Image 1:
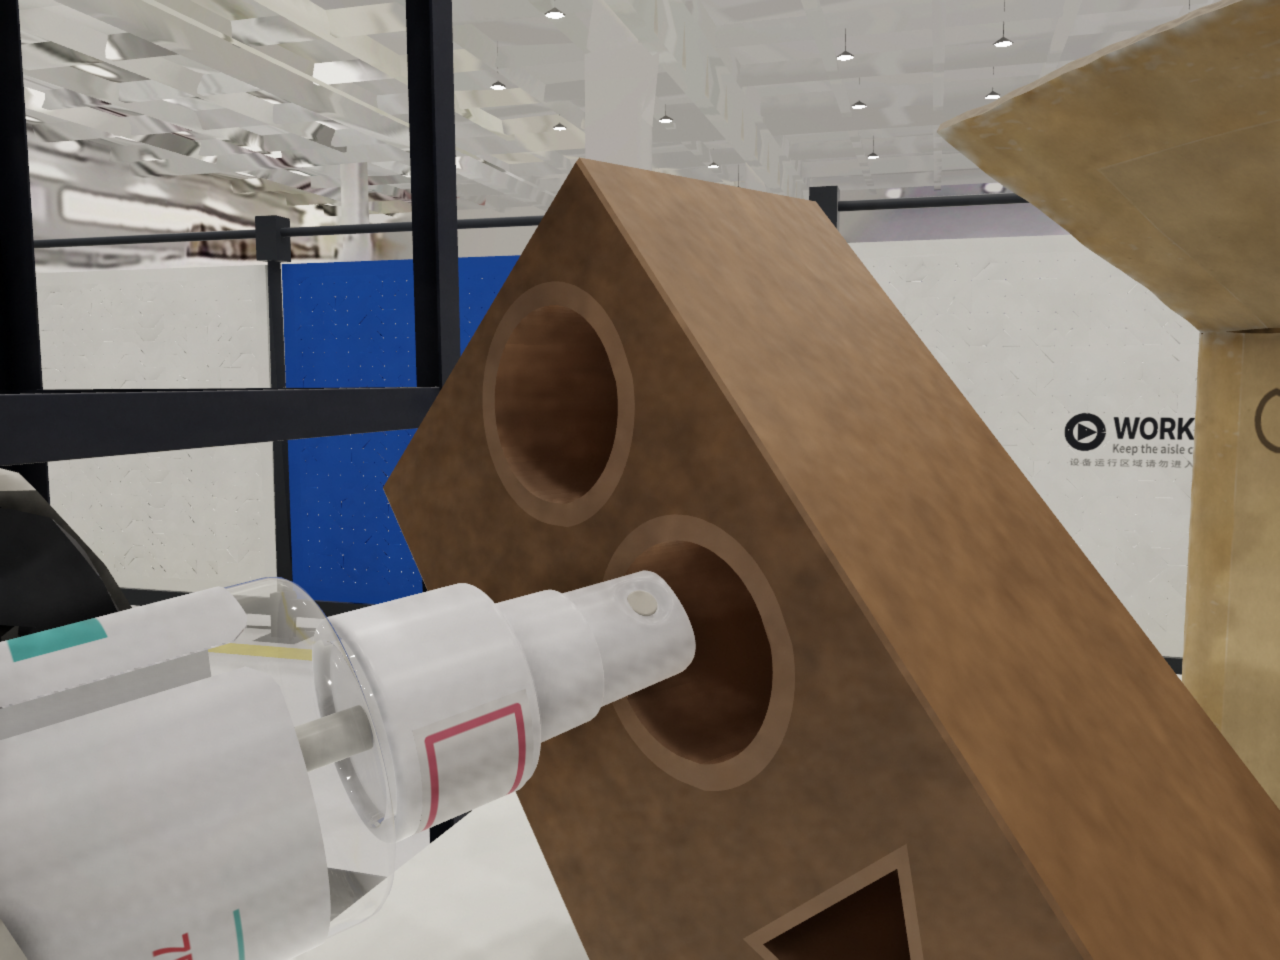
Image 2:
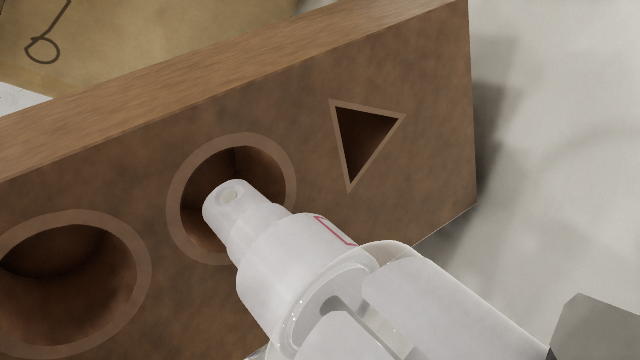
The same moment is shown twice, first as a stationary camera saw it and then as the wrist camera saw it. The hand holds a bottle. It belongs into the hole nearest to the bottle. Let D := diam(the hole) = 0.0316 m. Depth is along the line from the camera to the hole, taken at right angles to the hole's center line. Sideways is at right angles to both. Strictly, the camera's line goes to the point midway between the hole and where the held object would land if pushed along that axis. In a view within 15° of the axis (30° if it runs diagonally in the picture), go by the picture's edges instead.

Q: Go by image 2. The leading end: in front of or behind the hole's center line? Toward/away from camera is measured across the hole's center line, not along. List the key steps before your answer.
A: Image 2: leading end at [226, 201], hole at [236, 200]
Image 1: leading end at [664, 620], hole at [685, 651]
Let g be the gap along the axis, d the offset away from image 2's camera, and s the offset downward in image 2
s ≈ 1.8 mm
In image 2 it looks -1.8 mm out along the axis: 0.54 g + 0.84 d - 0.01 s = -1.8
In image 1 it looks -4.9 mm across the axis (down is positive): 0.74 d - 0.68 s = -4.9
Solving: g = 4.4 mm, d = -5.0 mm
So: in front
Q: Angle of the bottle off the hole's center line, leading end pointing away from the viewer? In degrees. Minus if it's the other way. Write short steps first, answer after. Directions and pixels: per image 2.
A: If it were straight, the bottle would be seen about 32° from end-on
It's seen about 43° from end-on
Its rear end leans 43 - 32 = 11° away from the viewer, so its leading end points toward the viewer
So: -11
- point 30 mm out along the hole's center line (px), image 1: [512, 696]
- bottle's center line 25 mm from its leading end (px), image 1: [505, 677]
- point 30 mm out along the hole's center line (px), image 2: [292, 245]
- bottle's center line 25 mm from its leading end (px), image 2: [279, 255]
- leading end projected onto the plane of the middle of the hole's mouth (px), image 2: [220, 196]
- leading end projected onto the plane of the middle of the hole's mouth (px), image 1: [686, 615]
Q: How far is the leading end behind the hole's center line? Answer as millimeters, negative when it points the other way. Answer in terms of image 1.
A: -1.9
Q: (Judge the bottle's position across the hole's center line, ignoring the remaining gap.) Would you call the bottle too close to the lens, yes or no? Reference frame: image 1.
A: Yes
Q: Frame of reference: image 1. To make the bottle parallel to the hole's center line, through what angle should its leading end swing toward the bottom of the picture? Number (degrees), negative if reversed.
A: +6
